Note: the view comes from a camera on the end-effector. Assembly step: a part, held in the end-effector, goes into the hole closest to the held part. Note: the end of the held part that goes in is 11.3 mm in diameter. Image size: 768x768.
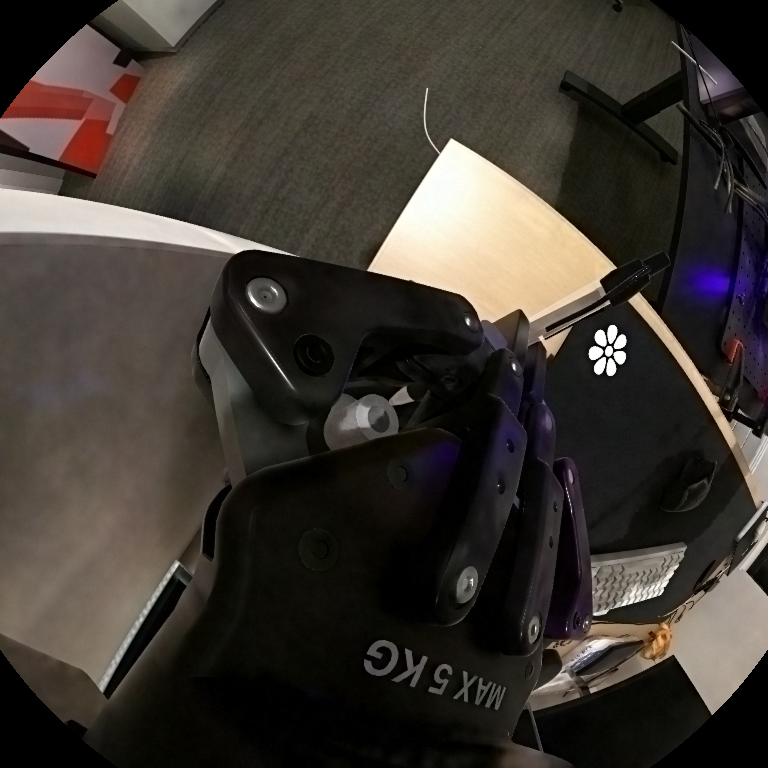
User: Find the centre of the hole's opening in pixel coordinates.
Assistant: (378, 419)
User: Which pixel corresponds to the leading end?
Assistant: (391, 402)
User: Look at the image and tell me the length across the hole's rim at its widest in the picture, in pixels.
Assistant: 28
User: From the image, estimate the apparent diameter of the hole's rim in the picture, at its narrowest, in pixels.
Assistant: 21
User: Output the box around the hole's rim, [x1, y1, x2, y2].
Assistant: [367, 405, 389, 432]
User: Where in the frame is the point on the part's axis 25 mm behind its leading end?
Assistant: (425, 385)
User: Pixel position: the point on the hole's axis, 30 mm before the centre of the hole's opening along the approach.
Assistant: (413, 403)
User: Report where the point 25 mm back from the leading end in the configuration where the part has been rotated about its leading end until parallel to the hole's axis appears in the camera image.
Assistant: (425, 385)
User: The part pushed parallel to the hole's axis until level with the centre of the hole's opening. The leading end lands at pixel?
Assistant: (365, 414)
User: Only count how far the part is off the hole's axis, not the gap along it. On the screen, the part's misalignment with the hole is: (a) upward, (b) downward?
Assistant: (a) upward
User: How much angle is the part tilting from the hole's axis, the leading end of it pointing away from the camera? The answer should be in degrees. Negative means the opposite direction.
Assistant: -0.9
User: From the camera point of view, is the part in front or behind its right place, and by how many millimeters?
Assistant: In front, 7.8 mm
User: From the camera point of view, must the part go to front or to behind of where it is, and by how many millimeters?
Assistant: To behind, 7.8 mm
